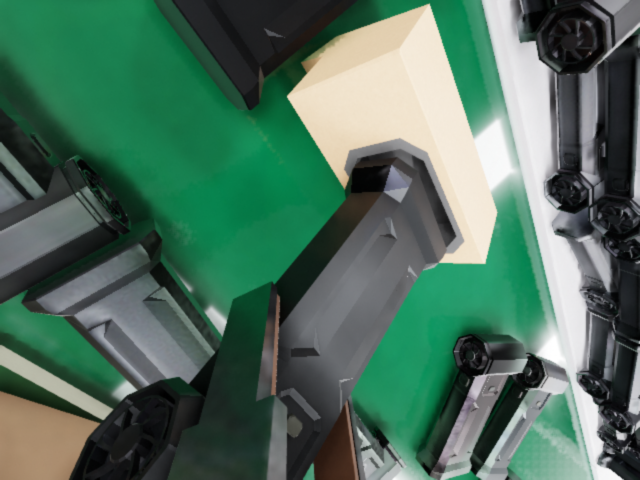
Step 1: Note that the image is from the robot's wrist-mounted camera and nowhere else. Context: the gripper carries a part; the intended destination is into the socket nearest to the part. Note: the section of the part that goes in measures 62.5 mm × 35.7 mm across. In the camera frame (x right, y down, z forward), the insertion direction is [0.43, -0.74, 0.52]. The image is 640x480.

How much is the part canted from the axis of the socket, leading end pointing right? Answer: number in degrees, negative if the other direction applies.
8
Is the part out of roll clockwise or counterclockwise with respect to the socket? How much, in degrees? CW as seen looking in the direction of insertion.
clockwise, 1°
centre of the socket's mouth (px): x=404, y=205
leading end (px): x=400, y=212
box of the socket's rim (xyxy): [353, 149, 454, 247]
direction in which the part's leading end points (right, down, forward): [0.55, -0.67, 0.49]
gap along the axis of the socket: 5.2 mm
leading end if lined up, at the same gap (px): x=401, y=212
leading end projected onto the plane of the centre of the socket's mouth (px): x=403, y=205
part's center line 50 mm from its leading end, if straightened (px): x=364, y=295
